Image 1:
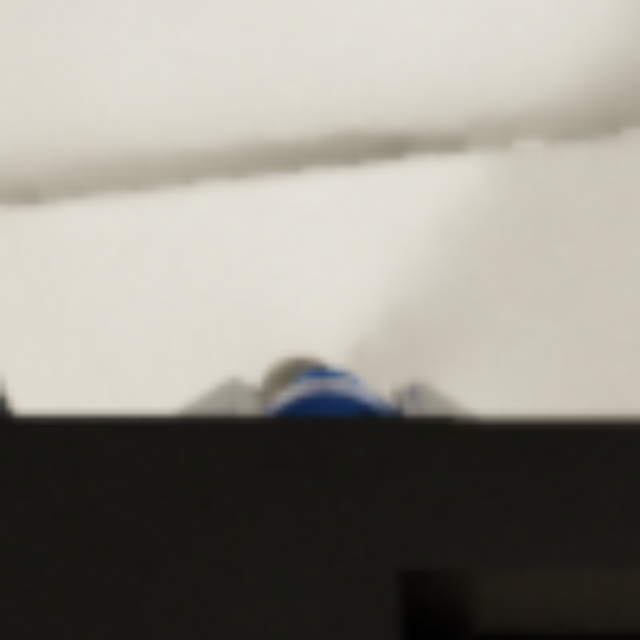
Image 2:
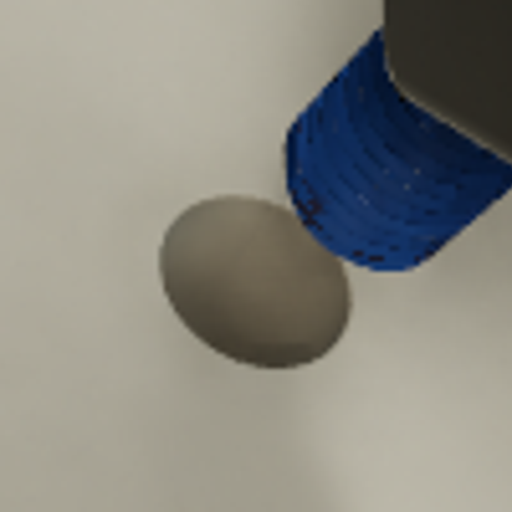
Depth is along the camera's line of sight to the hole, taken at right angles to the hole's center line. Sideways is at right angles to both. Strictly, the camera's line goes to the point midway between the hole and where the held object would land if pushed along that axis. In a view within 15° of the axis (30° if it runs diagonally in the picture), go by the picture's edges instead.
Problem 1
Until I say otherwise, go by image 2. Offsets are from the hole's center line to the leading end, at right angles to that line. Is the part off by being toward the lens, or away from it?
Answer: Away from the lens, 1 mm.
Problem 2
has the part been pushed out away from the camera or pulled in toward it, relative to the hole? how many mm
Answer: pushed out away from the camera, 1 mm
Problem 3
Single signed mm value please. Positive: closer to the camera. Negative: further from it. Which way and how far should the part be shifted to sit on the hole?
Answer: 1
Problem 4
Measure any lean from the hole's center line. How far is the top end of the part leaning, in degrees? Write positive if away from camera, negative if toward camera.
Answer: -7°
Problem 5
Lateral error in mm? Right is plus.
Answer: 2 mm
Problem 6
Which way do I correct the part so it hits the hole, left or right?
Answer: left
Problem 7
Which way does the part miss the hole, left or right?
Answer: right
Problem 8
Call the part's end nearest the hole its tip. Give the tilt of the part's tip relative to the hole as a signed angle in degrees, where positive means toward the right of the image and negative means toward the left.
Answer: -6°
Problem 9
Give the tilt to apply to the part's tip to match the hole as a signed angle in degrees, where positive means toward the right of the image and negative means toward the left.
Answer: +6°
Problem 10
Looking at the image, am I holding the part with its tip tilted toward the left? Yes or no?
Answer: Yes
